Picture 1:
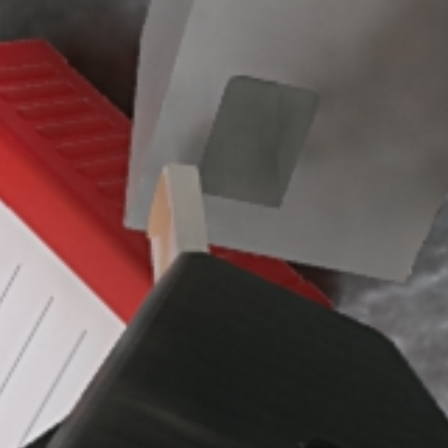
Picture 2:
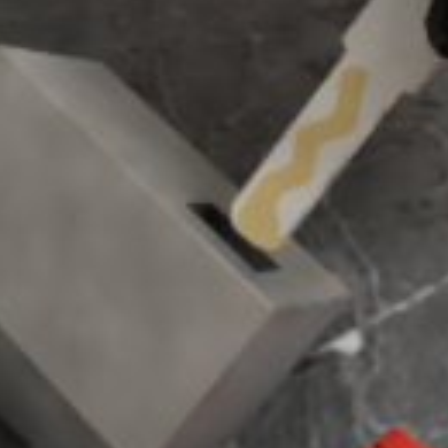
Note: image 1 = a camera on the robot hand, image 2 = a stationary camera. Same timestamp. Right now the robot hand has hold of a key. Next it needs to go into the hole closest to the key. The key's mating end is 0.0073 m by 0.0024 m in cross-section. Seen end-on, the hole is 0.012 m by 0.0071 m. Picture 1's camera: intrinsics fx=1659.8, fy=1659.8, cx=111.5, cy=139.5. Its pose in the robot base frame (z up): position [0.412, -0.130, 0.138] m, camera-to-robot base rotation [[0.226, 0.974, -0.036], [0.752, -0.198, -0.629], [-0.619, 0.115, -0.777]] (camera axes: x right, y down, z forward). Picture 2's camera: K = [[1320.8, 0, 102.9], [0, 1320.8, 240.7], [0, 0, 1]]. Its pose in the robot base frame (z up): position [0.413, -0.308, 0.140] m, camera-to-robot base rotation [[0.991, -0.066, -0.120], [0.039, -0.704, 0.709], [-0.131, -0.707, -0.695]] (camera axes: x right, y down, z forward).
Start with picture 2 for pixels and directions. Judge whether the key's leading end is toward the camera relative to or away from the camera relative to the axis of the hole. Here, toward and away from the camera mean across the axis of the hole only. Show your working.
Picture 2: leading end at (248, 239), hole at (233, 236)
Picture 1: leading end at (171, 187), hole at (255, 143)
Let g be the gap along the axis, d the offset away from picture 2's camera, and s the offset to the right in picture 2
s ≈ 1.6 mm
In picture 2 it looks 0.7 mm out along the axis: 0.95 g + 0.3 d = 0.7
In picture 1 it looks -6.3 mm across the axis (right is positive): 1.0 d + 0.07 s = -6.3
Solving: g = 2.8 mm, d = -6.4 mm
So: Toward
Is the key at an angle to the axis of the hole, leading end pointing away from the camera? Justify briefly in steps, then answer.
If it were straight, the key would be seen about 73° from end-on
It's seen about 80° from end-on
Its rear end leans 80 - 73 = 7° away from the camera, so its leading end points toward the camera
So: No
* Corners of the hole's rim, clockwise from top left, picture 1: (230, 72), (323, 92), (279, 209), (191, 191)
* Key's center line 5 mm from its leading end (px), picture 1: (176, 232)
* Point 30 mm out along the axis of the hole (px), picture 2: (398, 21)
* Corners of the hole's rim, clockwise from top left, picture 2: (183, 202), (211, 202), (282, 269), (256, 272)
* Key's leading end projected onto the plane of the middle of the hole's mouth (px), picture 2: (233, 258)
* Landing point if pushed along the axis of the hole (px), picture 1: (172, 163)
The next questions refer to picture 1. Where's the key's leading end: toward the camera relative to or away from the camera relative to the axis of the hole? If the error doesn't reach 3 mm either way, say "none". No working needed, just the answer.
none
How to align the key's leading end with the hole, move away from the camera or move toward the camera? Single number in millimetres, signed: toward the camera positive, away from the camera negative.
2.3
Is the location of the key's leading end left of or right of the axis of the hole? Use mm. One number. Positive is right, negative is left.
-6.2
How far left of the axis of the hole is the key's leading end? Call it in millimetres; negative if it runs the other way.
6.2
